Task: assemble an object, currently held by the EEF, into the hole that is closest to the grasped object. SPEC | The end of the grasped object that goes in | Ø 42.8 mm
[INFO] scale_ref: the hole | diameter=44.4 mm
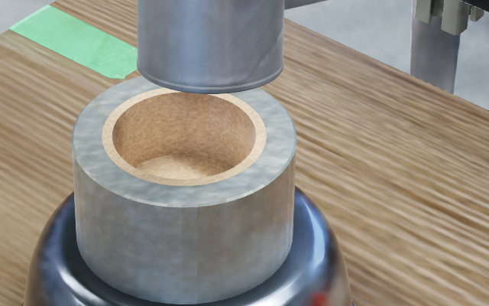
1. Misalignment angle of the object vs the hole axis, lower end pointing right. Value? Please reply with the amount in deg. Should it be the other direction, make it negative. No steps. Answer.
0

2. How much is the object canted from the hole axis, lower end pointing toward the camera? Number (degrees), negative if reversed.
12

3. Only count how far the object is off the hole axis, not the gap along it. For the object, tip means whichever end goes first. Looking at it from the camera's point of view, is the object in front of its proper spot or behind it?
front

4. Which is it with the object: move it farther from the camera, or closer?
Move it farther from the camera, 14.2 mm.

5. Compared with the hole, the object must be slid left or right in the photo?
Left

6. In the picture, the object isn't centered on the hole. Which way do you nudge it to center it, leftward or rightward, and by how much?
Leftward, 7.8 mm
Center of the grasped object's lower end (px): [210, 65]
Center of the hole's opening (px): [184, 134]
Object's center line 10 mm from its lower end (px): [210, 33]
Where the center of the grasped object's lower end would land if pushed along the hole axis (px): [209, 162]
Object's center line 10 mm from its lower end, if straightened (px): [210, 37]
